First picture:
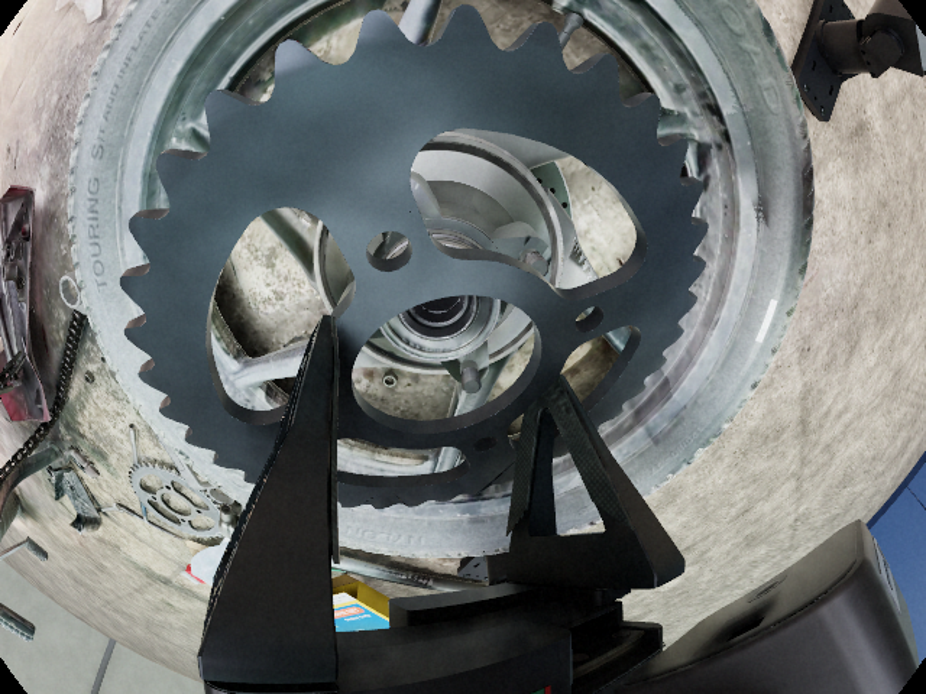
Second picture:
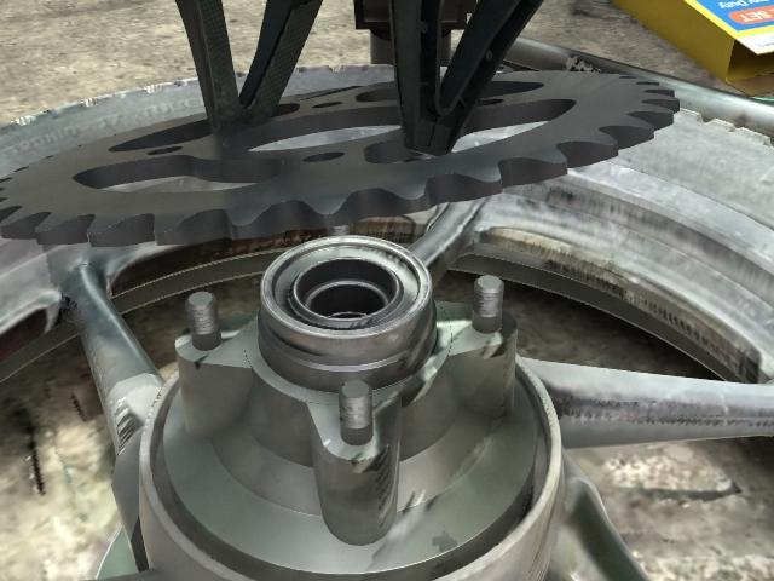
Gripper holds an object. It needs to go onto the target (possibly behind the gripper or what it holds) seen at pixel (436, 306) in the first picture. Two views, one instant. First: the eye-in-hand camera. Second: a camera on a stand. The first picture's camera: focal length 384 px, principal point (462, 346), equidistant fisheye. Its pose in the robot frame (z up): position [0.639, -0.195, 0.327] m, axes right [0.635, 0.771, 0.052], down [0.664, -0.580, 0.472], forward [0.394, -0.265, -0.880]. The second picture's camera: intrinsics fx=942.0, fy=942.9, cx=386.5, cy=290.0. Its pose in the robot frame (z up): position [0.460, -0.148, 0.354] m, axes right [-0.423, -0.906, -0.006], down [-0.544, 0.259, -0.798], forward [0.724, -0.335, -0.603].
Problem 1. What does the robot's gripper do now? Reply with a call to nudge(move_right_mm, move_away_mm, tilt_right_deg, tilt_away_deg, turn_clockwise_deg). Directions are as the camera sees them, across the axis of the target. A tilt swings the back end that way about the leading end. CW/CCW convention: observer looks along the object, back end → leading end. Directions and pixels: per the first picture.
nudge(-3.3, 0.8, -12, -15, 0)
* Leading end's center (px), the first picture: (446, 362)
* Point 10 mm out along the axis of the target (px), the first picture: (436, 315)
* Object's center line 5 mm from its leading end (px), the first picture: (449, 373)
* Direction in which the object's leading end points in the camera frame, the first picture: [-0.25, -0.67, 0.70]
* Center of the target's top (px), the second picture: (346, 282)
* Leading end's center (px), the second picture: (328, 147)
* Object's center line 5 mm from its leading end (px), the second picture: (326, 130)
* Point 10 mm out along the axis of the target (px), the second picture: (345, 257)
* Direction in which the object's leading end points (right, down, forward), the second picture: [0.14, 0.94, 0.32]
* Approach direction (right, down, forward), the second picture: [0.01, 0.80, 0.60]
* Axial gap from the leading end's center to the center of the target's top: 48.6 mm
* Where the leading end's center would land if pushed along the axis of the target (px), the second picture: (335, 282)
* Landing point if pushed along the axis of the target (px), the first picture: (444, 304)
